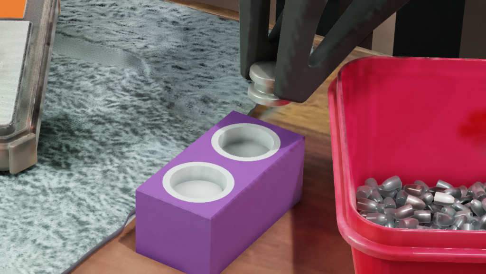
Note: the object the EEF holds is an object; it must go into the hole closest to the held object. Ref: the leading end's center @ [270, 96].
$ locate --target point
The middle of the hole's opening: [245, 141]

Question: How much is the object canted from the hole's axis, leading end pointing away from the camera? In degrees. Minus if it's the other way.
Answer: -6
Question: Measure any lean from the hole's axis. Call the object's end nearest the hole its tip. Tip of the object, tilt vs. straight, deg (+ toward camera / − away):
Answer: 6°
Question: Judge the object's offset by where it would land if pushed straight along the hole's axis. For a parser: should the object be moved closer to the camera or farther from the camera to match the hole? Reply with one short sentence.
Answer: It should be moved farther from the camera.
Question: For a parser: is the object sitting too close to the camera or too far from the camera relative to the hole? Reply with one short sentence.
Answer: It is too close to the camera.
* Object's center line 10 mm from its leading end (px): [273, 71]
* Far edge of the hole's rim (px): [246, 126]
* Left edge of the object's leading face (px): [247, 94]
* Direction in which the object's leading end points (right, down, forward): [-0.08, 0.89, 0.46]
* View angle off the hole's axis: 57 degrees
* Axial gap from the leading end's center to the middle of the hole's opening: 22.3 mm
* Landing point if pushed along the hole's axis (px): [268, 148]
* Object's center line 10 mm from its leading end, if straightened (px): [271, 72]
